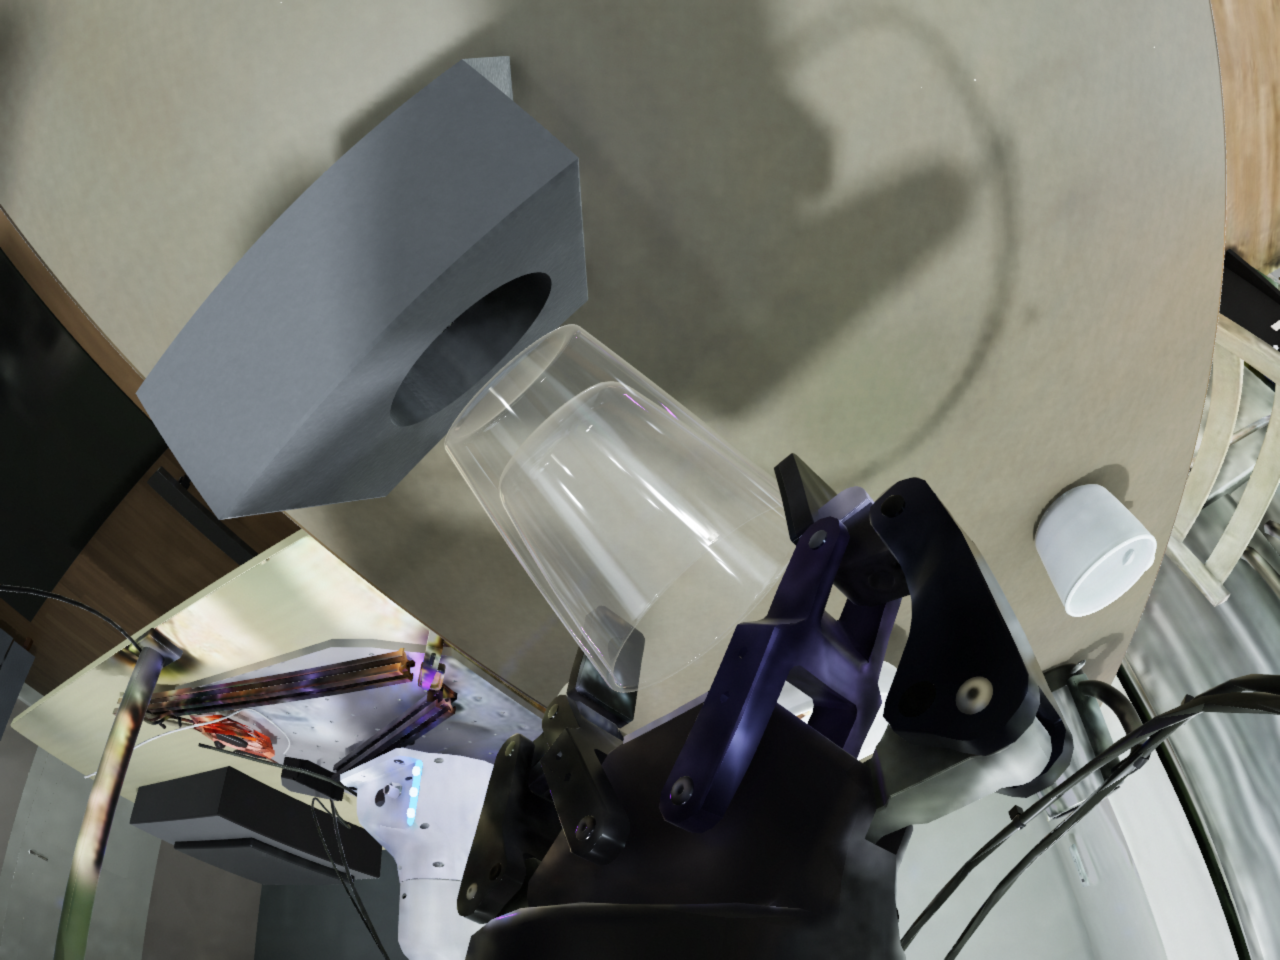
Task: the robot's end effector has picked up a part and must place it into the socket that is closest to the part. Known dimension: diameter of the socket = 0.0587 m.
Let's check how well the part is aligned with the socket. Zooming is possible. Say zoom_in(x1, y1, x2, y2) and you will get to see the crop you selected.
zoom_in(260, 250, 740, 730)
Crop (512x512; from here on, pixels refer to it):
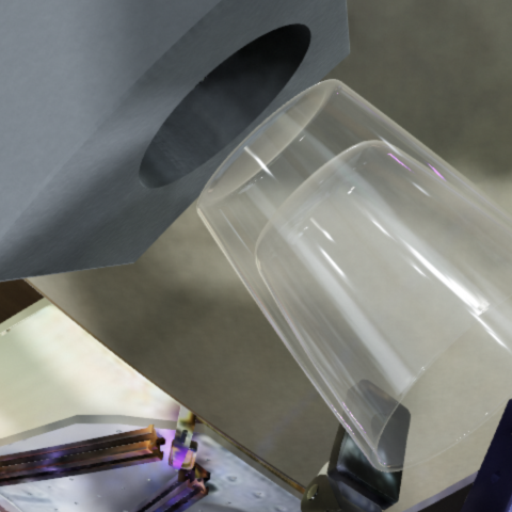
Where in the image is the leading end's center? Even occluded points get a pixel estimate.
(266, 144)
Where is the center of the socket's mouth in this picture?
(227, 108)
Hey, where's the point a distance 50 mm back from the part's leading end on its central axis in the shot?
(397, 284)
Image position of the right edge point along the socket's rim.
(310, 32)
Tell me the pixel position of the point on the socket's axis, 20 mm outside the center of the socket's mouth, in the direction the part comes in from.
(278, 163)
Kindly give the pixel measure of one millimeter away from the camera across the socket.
1.1
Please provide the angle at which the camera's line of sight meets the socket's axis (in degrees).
73°
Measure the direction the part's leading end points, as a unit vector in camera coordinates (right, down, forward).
[-0.68, -0.73, -0.07]
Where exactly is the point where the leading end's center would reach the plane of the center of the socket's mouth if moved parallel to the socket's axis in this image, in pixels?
(233, 109)
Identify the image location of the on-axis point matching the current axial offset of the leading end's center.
(261, 145)
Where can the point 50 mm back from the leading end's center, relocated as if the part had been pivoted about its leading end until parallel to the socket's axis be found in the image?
(398, 283)
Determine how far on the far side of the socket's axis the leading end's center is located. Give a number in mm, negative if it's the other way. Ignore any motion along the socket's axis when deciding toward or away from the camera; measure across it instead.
4
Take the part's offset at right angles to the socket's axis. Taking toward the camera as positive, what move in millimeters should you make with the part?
4 mm
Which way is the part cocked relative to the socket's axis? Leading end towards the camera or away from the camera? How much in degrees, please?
towards, 1°
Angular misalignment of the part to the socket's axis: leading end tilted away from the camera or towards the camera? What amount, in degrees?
towards, 1°
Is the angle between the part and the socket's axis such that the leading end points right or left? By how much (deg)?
0°
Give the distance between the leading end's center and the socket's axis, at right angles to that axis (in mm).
4 mm
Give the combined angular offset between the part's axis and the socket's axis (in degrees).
1°
